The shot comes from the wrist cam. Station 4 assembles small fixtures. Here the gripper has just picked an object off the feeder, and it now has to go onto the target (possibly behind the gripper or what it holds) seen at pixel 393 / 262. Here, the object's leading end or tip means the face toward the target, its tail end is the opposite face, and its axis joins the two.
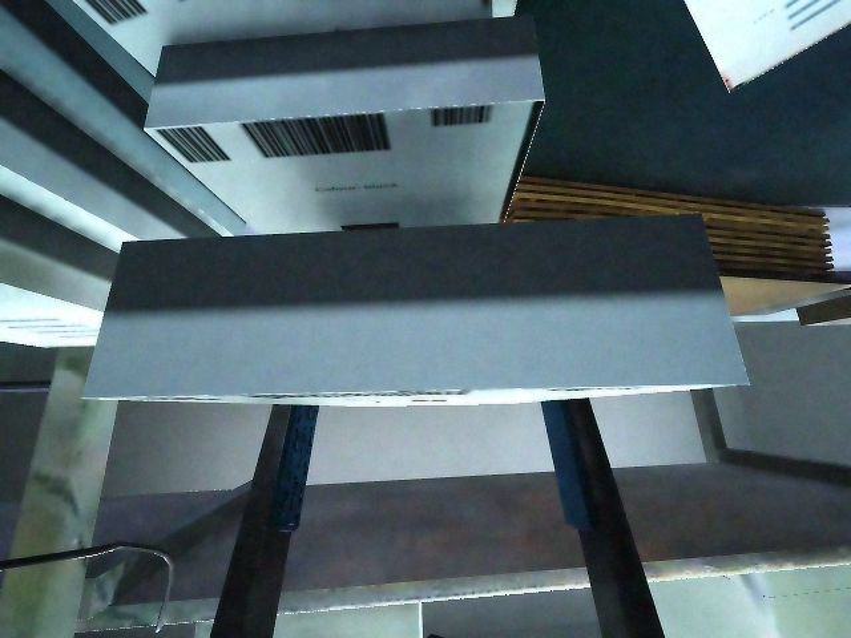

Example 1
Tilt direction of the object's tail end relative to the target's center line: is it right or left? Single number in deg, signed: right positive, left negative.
-1.1
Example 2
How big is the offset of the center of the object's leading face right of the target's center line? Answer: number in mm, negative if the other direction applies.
13.1
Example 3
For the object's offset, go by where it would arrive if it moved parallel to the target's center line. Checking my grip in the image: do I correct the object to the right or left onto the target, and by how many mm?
Left, 13.1 mm
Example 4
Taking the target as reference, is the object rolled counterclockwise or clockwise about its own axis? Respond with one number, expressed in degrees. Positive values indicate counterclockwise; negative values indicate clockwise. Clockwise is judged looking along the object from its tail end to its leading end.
0.3
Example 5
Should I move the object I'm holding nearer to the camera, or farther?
I should move it farther.
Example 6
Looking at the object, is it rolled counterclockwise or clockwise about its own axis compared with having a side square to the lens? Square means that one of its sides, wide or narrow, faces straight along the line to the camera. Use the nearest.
Counterclockwise
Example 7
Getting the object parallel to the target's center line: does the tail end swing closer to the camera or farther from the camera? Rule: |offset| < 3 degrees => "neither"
neither
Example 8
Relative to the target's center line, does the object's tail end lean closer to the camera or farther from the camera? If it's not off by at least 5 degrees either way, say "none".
none
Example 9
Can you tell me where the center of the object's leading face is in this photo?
(426, 336)
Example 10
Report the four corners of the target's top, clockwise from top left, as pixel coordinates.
(138, 129), (548, 96), (476, 306), (345, 313)
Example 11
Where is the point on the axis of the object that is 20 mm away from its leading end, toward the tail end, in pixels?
(428, 391)
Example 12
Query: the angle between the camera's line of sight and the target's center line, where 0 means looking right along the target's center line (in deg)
65.7 degrees
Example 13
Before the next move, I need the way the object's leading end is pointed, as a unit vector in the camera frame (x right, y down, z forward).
[-0.02, -0.96, 0.27]
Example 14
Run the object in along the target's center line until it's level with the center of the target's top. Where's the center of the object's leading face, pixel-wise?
(423, 248)
